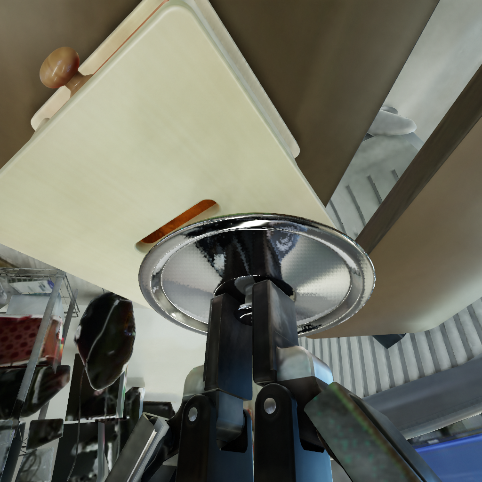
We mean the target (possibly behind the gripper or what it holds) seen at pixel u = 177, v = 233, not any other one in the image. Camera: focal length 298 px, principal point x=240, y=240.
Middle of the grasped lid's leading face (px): x=246, y=289
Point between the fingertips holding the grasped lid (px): x=252, y=298
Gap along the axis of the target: 48.0 mm
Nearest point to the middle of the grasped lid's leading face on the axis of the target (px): x=176, y=309
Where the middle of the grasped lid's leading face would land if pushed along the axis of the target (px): x=233, y=214
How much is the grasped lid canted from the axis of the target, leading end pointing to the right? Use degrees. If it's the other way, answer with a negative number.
8.9
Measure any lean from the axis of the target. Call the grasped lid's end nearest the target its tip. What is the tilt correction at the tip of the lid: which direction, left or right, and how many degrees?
Left, 8.9°
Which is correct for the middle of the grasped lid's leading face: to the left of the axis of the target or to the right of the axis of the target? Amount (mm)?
Right, 31.9 mm
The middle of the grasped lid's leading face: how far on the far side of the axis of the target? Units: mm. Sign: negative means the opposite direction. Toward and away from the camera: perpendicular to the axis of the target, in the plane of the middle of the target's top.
-11.6
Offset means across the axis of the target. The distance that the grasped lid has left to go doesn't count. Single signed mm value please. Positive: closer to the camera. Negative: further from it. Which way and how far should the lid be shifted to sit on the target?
-11.6
